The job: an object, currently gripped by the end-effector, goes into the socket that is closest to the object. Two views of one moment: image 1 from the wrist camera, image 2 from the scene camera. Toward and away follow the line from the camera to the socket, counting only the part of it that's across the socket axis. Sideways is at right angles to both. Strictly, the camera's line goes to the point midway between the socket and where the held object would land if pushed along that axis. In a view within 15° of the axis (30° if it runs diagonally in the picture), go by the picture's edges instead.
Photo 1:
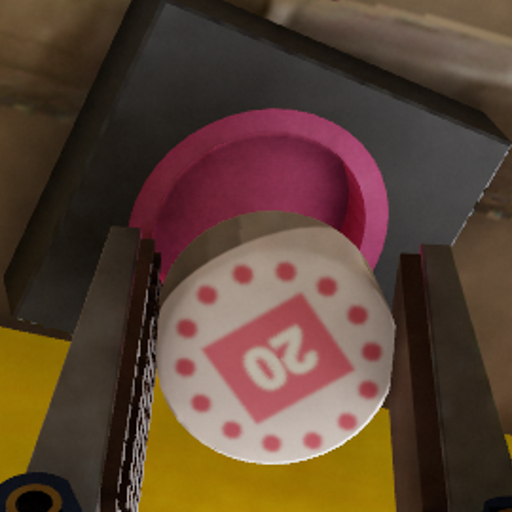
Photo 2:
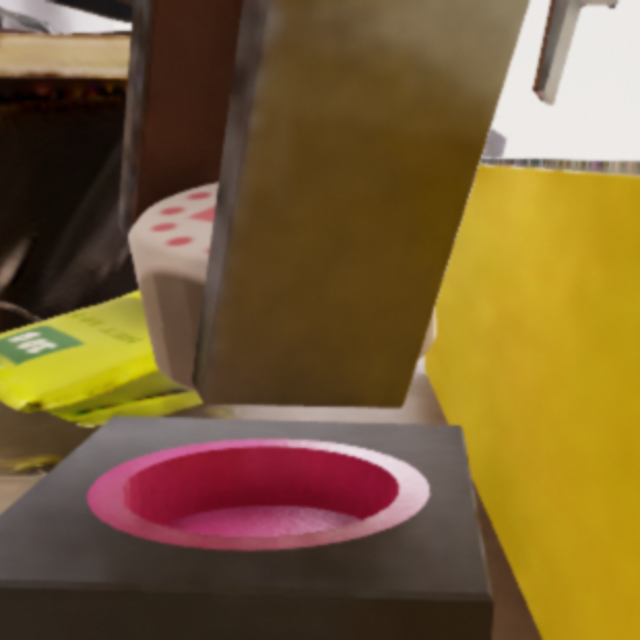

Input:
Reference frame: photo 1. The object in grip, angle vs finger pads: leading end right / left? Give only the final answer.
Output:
left
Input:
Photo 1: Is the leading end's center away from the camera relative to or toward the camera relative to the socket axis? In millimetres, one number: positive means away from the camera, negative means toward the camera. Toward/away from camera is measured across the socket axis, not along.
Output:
1.8
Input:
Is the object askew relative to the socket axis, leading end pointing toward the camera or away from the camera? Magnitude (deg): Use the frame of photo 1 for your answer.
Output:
away, 12.7 degrees
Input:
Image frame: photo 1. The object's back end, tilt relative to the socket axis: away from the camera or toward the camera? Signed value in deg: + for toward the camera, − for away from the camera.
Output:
12.7
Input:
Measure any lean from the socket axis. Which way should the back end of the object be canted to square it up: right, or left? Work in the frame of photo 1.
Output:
It should be canted right.
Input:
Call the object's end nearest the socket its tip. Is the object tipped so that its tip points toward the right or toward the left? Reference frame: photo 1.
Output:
Its tip points toward the right.
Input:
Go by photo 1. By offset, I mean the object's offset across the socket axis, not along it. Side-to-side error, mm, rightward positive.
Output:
-4.8 mm
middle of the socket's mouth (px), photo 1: x=260, y=234
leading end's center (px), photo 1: x=269, y=318
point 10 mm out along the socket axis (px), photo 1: x=276, y=263
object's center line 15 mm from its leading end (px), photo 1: x=277, y=357
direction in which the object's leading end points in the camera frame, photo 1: [-0.09, -0.38, 0.92]
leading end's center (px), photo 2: x=295, y=336
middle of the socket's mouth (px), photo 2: x=262, y=485
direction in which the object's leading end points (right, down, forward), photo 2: [0.05, 0.84, 0.54]
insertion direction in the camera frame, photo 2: [-0.02, 0.94, 0.33]
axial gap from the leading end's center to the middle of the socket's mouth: 20.2 mm
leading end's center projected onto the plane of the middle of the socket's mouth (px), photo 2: x=297, y=490
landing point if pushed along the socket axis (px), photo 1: x=238, y=255
